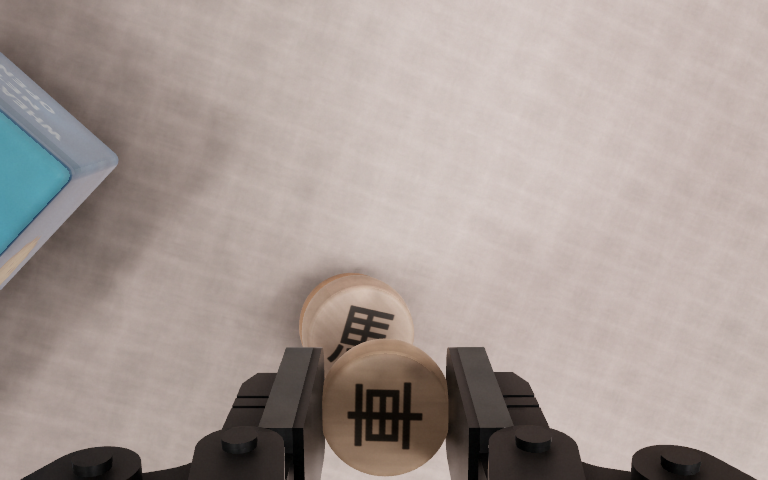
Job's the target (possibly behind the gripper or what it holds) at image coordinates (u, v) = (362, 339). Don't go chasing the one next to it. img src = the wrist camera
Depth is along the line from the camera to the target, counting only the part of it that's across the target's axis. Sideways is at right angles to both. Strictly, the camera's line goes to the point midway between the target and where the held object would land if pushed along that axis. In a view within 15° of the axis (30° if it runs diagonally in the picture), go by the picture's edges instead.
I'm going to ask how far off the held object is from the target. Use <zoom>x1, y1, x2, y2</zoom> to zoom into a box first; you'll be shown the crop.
<zoom>200, 220, 460, 480</zoom>
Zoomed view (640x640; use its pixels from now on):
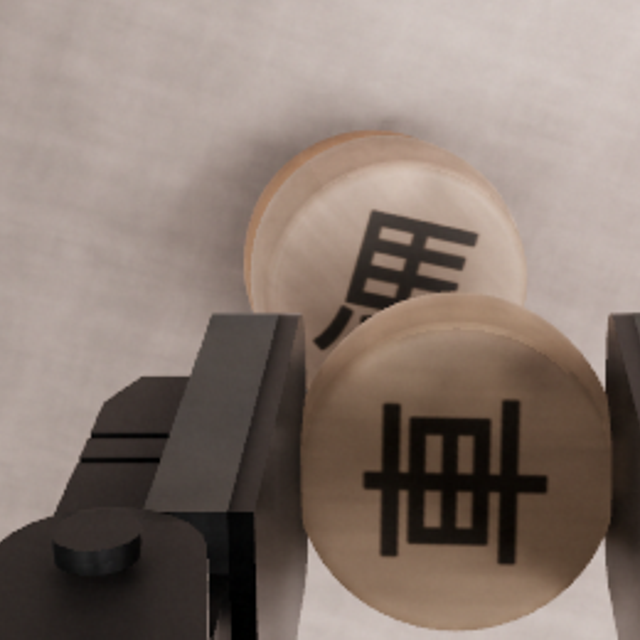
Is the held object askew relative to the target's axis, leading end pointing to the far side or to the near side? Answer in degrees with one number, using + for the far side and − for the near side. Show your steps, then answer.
Leading end at [456, 436]
10 mm back along its center line: [456, 479]
If it were straight, that would be at [485, 489]
The difference has a component of 21.2 px to the near side
At about 11.95 px/mm, that's 21.2 / 11.95 = 1.8 mm
Its rear end leans asin(1.8 / 10) = 10° that way, so its leading end points to the far side
So: 10
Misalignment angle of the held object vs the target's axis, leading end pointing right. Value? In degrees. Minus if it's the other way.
9
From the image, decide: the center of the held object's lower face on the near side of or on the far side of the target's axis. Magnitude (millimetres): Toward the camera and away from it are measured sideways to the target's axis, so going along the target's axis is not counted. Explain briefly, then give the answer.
Leading end at [456, 436], target at [399, 293]
Gap along the axis ≈ 22.3 mm
Pushed straight on, it lands at [402, 339]
Its miss has a component of 41.6 px to the far side
Scale that way ≈ 10.27 px/mm
Offset = 41.6 / 10.27 = 4.1 mm
So: 4.1 mm to the far side
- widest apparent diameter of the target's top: 272 px
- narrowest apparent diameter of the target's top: 249 px
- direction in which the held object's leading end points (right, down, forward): [0.00, -0.14, 0.99]
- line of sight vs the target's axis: 22°
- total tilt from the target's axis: 14°
